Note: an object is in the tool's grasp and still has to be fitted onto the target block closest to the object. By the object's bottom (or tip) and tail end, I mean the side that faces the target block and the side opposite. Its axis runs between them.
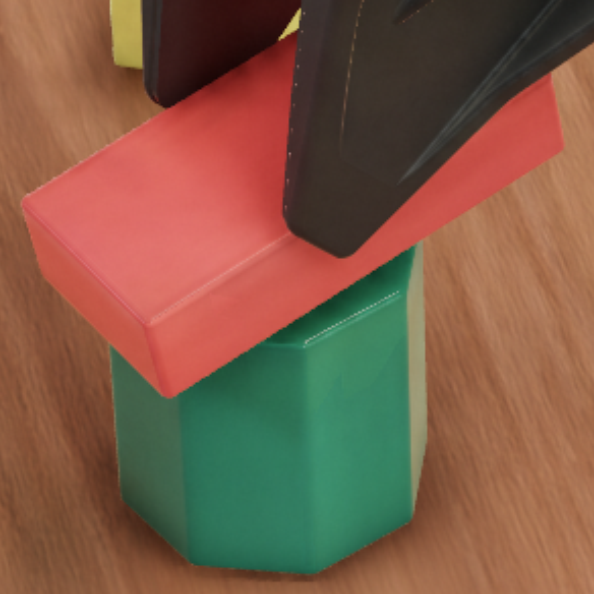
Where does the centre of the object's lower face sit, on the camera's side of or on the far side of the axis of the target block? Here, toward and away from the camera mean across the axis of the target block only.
Camera's side
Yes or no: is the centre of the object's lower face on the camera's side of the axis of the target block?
Yes
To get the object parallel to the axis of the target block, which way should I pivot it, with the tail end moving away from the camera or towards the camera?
Away
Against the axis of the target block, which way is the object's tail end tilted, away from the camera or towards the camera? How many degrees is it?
Towards, 5°
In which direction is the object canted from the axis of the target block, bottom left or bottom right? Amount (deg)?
Right, 7°
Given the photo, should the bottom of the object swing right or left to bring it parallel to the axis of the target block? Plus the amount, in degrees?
Left, 7°
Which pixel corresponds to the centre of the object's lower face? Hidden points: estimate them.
(303, 213)
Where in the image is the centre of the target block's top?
(264, 238)
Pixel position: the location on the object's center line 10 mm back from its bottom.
(291, 157)
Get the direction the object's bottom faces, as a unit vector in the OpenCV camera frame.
[0.17, 0.67, 0.72]
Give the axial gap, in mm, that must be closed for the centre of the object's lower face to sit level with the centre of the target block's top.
6.9 mm
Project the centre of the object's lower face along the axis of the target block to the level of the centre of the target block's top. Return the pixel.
(305, 255)
